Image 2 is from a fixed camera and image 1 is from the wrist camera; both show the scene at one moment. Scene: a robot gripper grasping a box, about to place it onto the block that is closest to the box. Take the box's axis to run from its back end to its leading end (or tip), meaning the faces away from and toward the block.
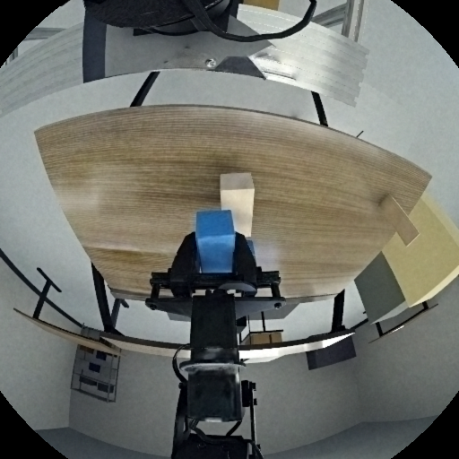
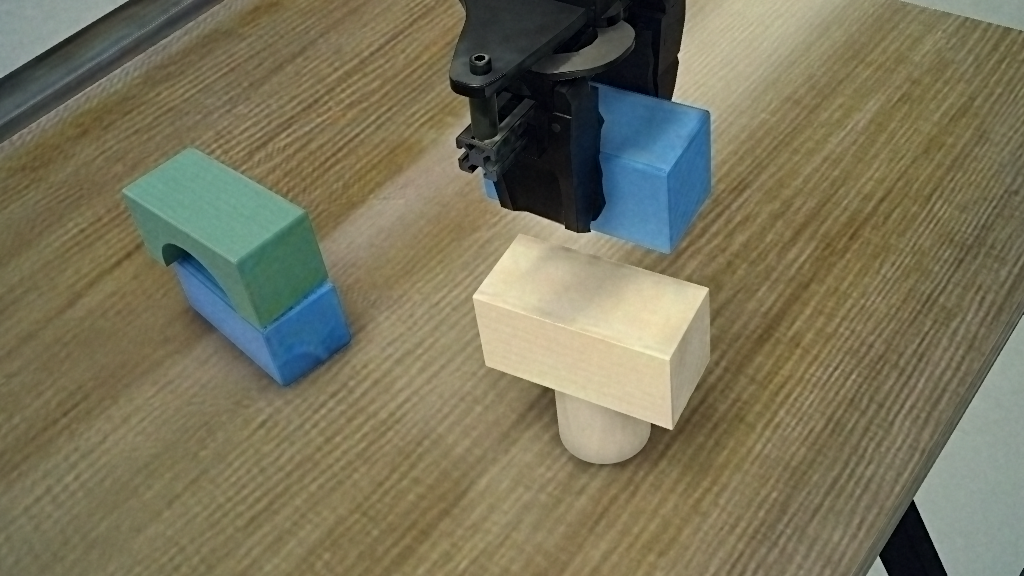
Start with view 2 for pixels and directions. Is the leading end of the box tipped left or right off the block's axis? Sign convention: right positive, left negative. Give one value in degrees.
1
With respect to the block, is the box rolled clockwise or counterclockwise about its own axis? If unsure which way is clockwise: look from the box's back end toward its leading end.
Clockwise
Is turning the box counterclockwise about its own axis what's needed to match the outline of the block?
Yes
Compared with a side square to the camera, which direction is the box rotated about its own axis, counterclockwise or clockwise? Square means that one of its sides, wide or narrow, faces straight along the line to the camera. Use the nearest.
Clockwise
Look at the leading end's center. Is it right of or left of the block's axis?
Right
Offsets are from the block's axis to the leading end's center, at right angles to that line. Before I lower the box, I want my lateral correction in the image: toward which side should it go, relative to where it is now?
The left.
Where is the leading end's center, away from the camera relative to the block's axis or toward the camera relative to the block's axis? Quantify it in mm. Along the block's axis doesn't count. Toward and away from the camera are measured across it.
Away, 22.5 mm
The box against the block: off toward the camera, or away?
away
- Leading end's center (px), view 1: (214, 234)
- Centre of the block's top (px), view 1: (237, 216)
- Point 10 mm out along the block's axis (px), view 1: (237, 223)
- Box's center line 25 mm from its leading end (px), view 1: (215, 256)
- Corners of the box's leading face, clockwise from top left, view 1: (196, 209), (231, 209), (229, 253), (202, 254)
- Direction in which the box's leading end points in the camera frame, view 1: [-0.05, -0.71, 0.70]
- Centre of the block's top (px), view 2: (589, 291)
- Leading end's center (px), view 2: (597, 195)
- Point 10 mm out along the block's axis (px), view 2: (587, 265)
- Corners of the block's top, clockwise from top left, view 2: (518, 231), (713, 288), (669, 360), (467, 295)
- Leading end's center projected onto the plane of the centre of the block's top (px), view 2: (600, 238)
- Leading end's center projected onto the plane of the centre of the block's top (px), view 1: (215, 222)
